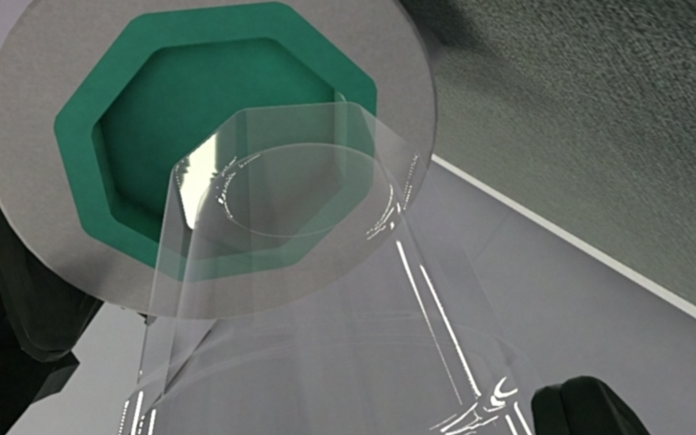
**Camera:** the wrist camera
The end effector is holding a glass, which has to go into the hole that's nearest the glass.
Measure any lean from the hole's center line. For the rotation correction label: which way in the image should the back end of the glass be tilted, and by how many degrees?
Right, 7.9°
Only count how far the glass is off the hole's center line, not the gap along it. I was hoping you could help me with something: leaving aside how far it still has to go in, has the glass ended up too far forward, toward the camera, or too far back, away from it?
back
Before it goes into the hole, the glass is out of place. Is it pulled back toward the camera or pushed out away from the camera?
Pushed out
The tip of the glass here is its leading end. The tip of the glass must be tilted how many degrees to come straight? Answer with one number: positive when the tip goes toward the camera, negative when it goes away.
-15.2°
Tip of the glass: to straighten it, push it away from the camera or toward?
Away
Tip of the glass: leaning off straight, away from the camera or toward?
Toward
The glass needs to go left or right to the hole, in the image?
Left
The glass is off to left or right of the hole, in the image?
Right
